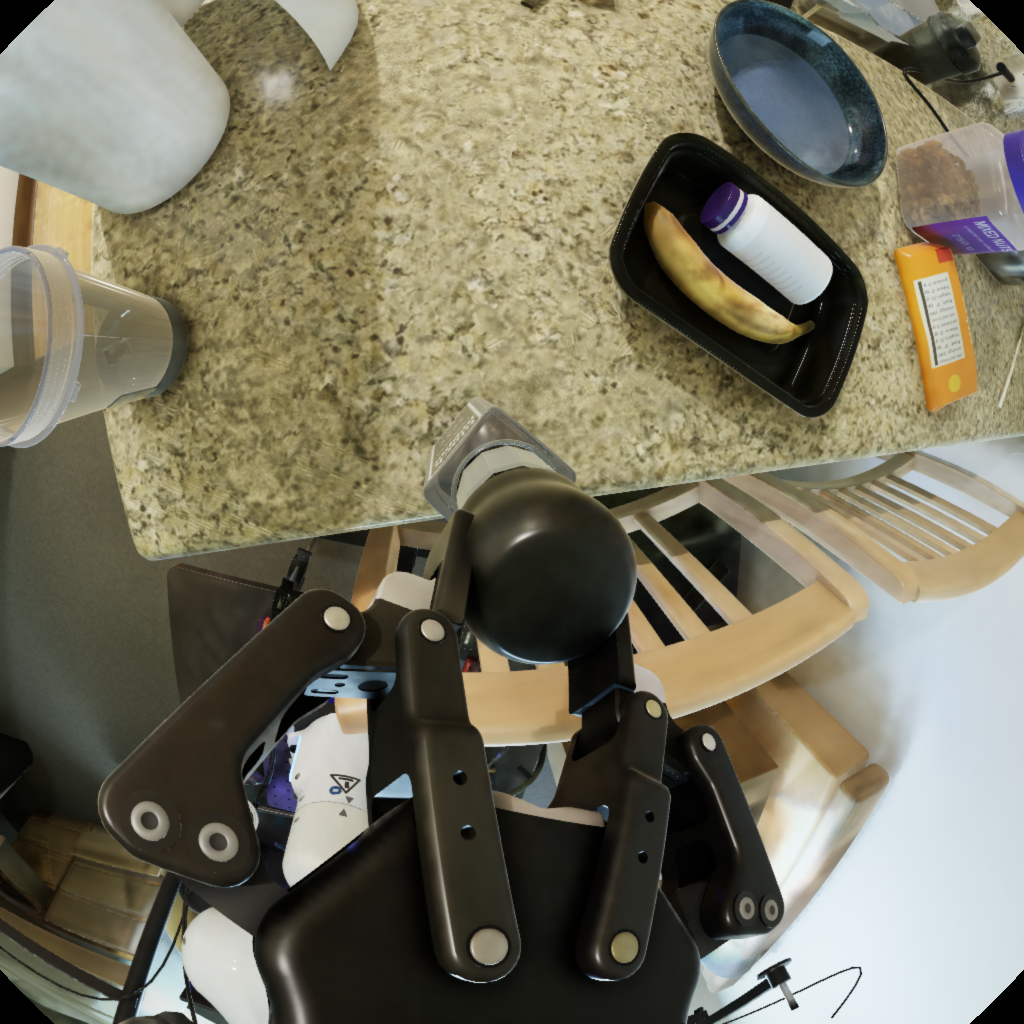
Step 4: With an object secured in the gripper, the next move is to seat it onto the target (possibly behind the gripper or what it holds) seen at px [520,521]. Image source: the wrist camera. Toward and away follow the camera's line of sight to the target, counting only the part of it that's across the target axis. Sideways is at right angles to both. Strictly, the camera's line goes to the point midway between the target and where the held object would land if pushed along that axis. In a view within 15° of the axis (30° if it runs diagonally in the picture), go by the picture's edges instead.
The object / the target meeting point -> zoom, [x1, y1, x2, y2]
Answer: [390, 390, 630, 630]
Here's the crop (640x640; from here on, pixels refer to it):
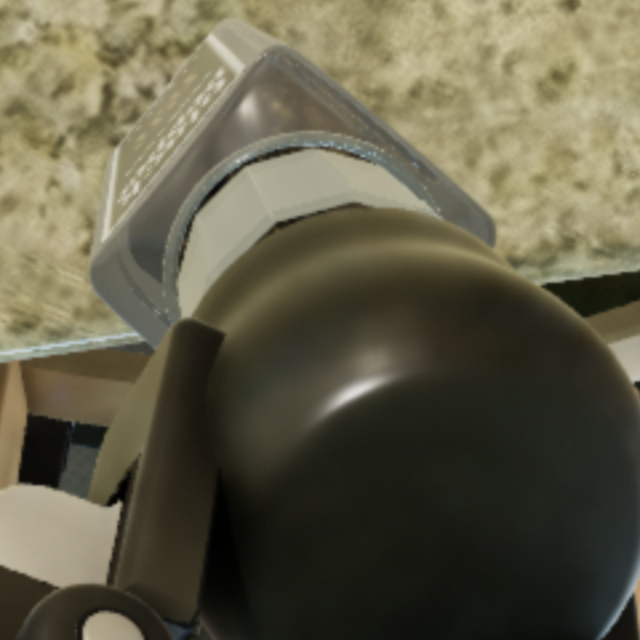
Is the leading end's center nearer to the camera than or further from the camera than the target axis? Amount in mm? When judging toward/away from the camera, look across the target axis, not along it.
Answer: Further, 3 mm
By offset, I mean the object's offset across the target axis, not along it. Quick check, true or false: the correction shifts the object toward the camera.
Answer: True
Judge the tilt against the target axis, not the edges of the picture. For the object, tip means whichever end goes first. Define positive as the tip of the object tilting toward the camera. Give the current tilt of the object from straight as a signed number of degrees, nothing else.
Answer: 3
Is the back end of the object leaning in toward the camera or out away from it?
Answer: away
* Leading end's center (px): (364, 395)
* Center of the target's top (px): (349, 351)
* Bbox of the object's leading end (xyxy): [170, 206, 548, 564]
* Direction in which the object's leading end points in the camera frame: [-0.15, -0.32, 0.93]
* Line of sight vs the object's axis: 25°
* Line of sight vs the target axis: 20°
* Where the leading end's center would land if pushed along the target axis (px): (353, 373)
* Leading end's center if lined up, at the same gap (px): (360, 372)
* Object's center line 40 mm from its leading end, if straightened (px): (440, 541)
